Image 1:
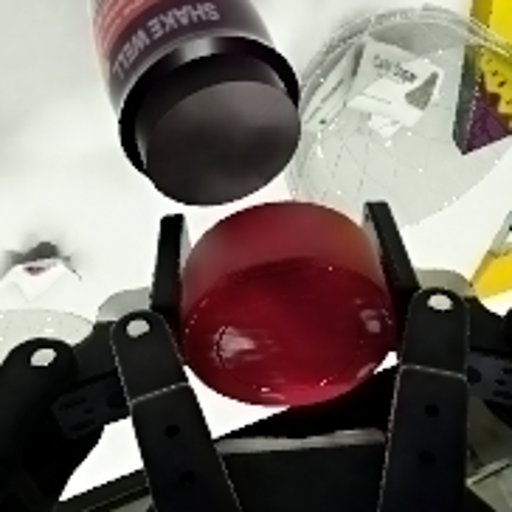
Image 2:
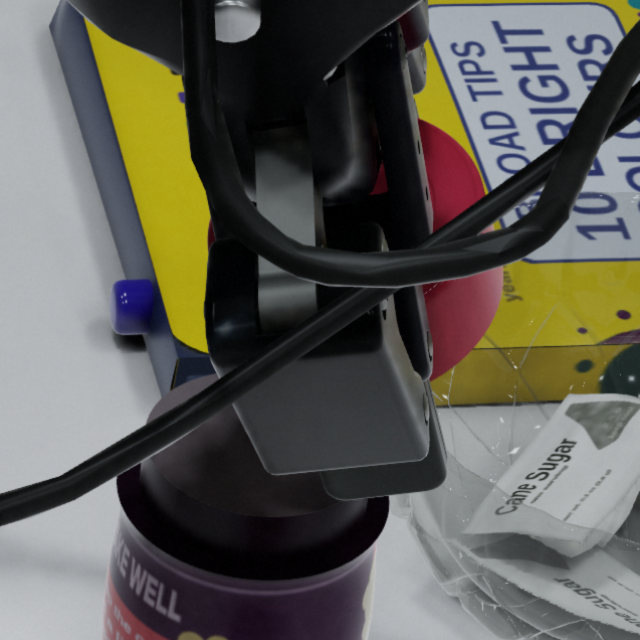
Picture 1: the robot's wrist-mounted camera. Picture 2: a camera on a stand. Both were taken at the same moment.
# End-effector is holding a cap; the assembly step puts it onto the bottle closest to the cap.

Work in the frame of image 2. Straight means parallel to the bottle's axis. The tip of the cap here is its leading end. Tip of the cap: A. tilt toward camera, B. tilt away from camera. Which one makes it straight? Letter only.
A
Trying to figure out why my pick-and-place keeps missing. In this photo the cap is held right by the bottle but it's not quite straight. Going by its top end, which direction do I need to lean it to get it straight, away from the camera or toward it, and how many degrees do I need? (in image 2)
Away from the camera, 17.1°
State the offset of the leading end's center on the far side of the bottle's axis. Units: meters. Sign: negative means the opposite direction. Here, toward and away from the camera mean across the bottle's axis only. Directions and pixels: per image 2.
0.004
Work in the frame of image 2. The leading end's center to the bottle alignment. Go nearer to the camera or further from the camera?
Nearer
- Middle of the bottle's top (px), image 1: [225, 150]
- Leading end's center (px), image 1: [281, 281]
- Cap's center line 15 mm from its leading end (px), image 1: [286, 324]
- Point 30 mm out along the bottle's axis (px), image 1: [264, 239]
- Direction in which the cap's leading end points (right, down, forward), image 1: [-0.06, -0.67, 0.74]
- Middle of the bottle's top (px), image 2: [259, 442]
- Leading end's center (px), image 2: [364, 291]
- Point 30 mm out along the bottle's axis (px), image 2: [277, 310]
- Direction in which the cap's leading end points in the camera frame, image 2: [0.23, 0.55, 0.80]
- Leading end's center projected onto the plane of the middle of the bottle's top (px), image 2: [342, 438]
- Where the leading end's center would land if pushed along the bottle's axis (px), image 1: [239, 186]
